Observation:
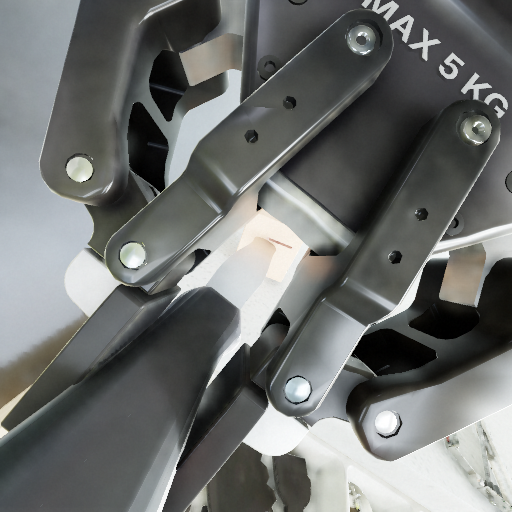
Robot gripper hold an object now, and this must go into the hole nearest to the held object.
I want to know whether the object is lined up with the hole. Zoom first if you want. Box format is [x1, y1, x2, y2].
[210, 230, 310, 330]
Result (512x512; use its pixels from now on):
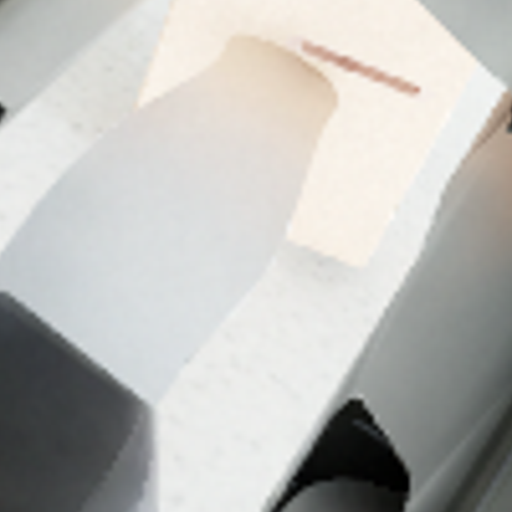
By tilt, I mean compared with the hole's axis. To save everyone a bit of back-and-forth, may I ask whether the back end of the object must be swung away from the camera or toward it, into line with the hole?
Away
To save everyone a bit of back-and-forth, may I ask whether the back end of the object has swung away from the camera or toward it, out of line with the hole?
Toward
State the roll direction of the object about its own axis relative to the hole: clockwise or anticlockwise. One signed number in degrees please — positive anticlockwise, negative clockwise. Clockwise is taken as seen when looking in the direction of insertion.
-8
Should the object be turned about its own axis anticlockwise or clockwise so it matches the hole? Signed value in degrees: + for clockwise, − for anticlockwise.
-8
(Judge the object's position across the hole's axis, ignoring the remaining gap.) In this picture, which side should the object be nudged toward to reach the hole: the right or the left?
It should be nudged toward the right.
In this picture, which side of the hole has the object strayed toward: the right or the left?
It has strayed toward the left.
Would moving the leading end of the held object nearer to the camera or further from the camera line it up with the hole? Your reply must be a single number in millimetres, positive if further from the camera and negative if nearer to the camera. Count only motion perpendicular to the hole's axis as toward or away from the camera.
0
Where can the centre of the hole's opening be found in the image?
[360, 68]
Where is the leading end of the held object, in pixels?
[295, 56]
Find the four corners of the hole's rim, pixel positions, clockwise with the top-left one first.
[303, 38], [422, 86], [415, 98], [298, 50]
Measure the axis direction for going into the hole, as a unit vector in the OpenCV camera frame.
[0.17, -0.50, 0.85]
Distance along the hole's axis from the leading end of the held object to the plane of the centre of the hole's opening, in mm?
Can't tell exactly from this far: roughly 0 to 16 mm. A closer look would settle it.
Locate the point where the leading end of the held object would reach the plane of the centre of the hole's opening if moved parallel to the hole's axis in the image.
[296, 54]
